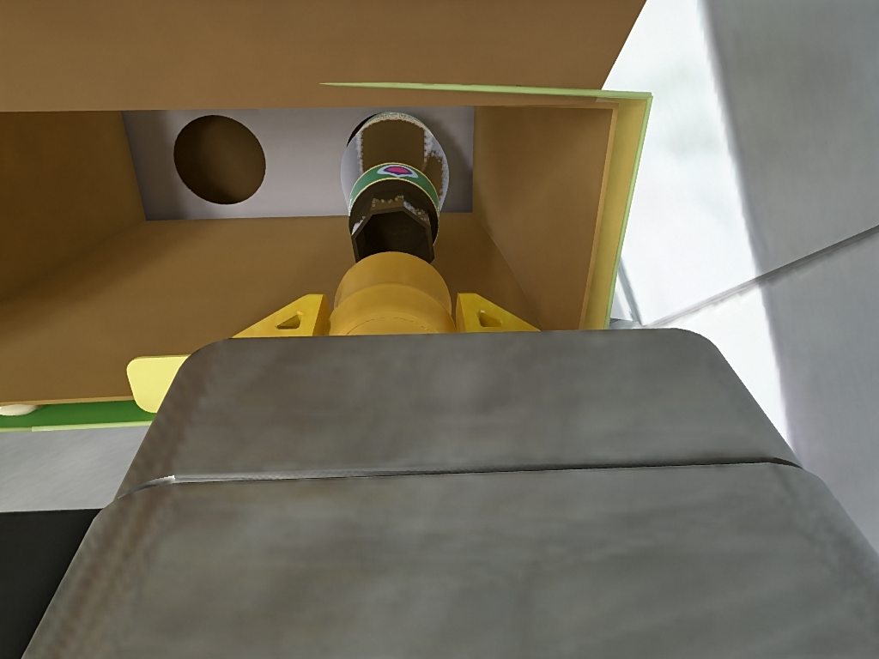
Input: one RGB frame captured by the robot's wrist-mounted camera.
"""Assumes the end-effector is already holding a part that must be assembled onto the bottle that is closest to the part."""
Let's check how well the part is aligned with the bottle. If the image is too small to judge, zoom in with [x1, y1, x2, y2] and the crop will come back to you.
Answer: [270, 120, 530, 380]
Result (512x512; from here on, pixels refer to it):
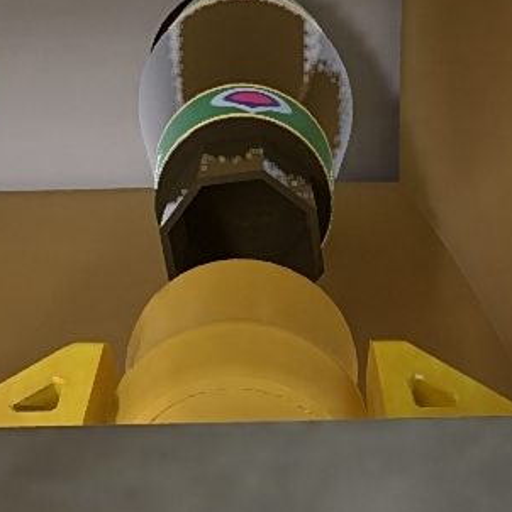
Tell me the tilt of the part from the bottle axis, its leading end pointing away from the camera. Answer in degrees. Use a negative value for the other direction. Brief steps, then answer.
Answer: If it were straight, the part would be seen about 22° from end-on
It's seen about 26° from end-on
Its back end leans 26 - 22 = 4° farther from the camera, so its leading end points closer to the camera
So: -4
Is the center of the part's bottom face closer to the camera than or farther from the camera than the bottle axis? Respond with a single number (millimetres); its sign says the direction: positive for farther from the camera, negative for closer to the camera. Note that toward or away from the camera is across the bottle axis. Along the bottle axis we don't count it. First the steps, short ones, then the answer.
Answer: Leading end at [243, 365], bottle at [242, 251]
Gap along the axis ≈ 26.1 mm
Pushed straight on, it lands at [244, 307]
Its miss has a component of 56.4 px farther from the camera
Scale that way ≈ 5.63 px/mm
Offset = 56.4 / 5.63 = 10.0 mm
So: 10.0
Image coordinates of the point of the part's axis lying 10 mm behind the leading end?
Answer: [241, 395]
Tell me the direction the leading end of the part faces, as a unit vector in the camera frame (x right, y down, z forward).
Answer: [-0.05, -0.47, 0.88]
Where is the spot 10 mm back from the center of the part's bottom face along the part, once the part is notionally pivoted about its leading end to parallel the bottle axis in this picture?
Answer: [242, 392]
